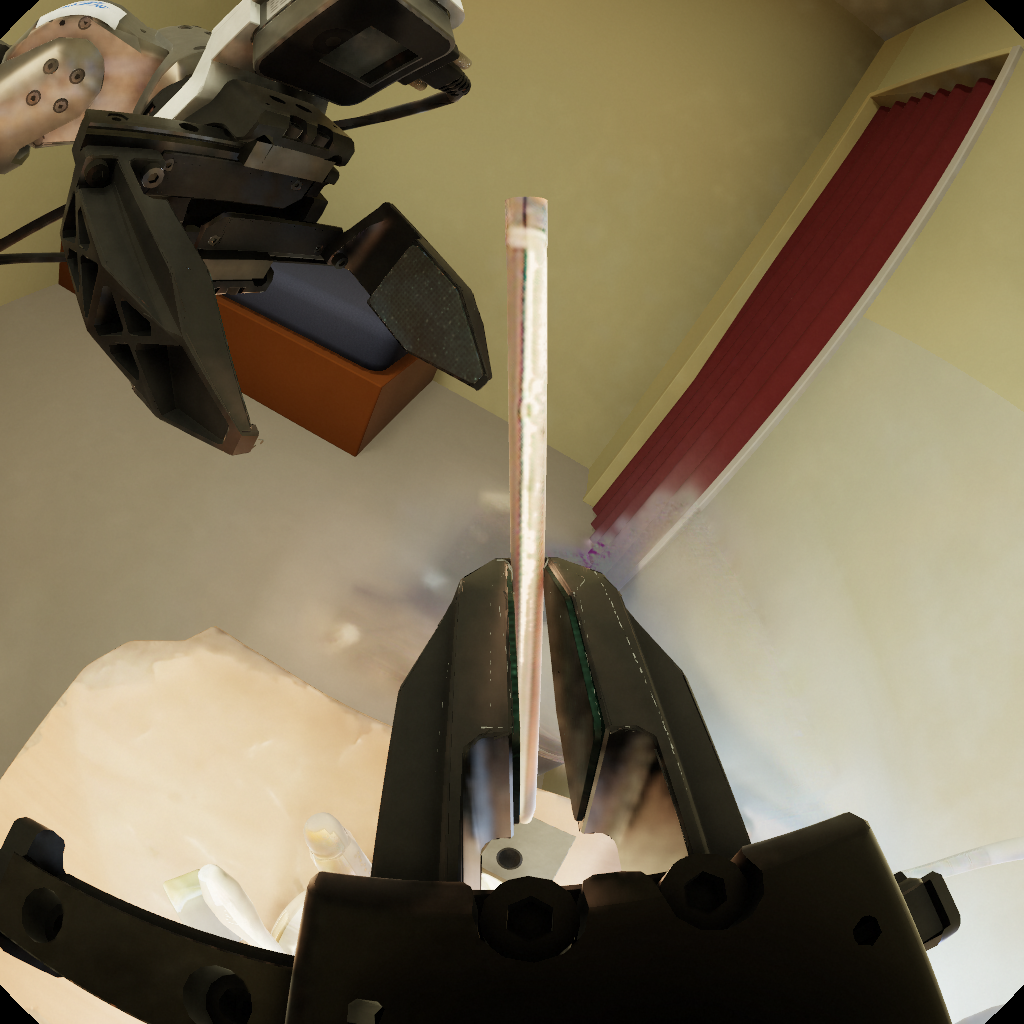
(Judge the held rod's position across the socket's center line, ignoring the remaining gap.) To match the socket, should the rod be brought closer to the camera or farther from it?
Closer

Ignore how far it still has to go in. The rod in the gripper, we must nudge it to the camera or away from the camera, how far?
To the camera, 2.1 mm.

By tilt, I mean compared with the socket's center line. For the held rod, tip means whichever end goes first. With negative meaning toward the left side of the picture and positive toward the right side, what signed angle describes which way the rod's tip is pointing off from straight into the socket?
+9°

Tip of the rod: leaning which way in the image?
Right
